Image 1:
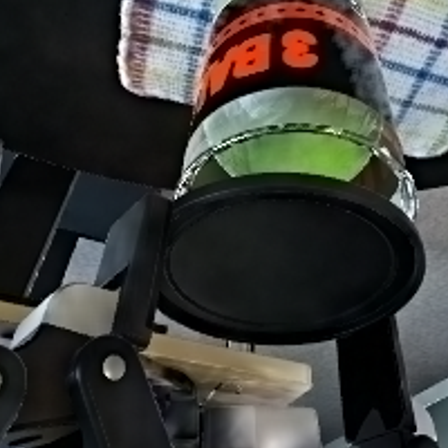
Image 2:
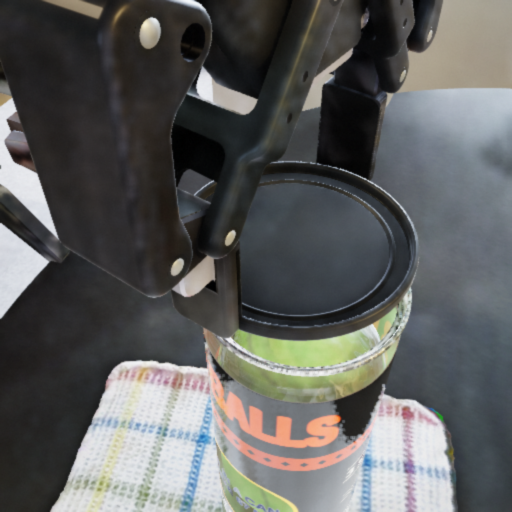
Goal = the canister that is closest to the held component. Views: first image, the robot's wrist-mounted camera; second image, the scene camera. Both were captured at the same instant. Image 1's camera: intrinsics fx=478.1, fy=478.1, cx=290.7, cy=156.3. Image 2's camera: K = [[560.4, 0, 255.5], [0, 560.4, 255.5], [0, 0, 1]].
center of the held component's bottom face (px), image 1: (281, 266)
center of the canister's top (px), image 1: (295, 221)
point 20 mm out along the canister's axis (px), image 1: (297, 278)
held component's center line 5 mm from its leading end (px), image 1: (281, 282)
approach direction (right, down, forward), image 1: [-0.02, -0.70, 0.72]
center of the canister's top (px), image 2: (303, 281)
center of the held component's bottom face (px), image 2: (293, 244)
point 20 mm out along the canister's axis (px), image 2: (307, 239)
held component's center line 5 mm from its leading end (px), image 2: (294, 233)
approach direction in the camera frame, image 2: [0.00, 0.71, 0.71]
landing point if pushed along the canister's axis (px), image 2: (291, 273)
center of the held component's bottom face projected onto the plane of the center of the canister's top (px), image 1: (280, 228)
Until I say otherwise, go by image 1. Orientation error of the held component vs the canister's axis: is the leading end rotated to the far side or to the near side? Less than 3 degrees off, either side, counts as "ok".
ok
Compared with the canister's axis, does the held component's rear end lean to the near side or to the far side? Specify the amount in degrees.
0.1 degrees to the far side
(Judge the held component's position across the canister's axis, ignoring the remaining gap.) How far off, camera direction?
3.3 mm too far from the camera.
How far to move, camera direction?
3.3 mm toward the camera.
